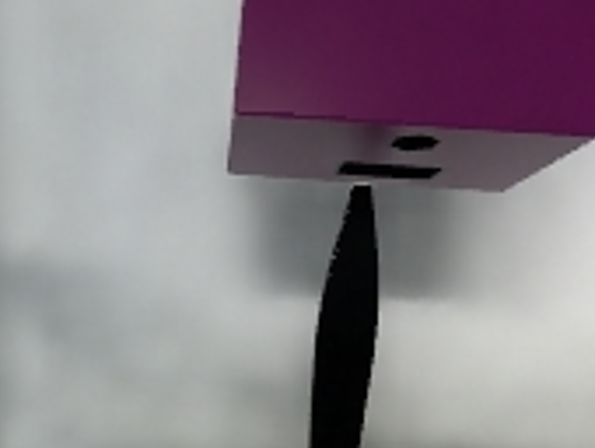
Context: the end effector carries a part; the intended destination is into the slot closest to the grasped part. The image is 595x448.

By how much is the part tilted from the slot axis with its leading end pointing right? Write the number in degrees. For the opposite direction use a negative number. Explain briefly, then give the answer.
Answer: Leading end at (361, 186)
30 mm back along its center line: (346, 341)
If it were straight, that would be at (339, 340)
The difference has a component of 7.5 px right
At about 4.61 px/mm, that's 7.5 / 4.61 = 1.6 mm
Its back end leans asin(1.6 / 30) = 3° that way, so its leading end points left
Answer: -3
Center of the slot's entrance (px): (387, 171)
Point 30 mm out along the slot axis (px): (362, 330)
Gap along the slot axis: 2.2 mm
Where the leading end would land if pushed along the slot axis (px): (363, 173)
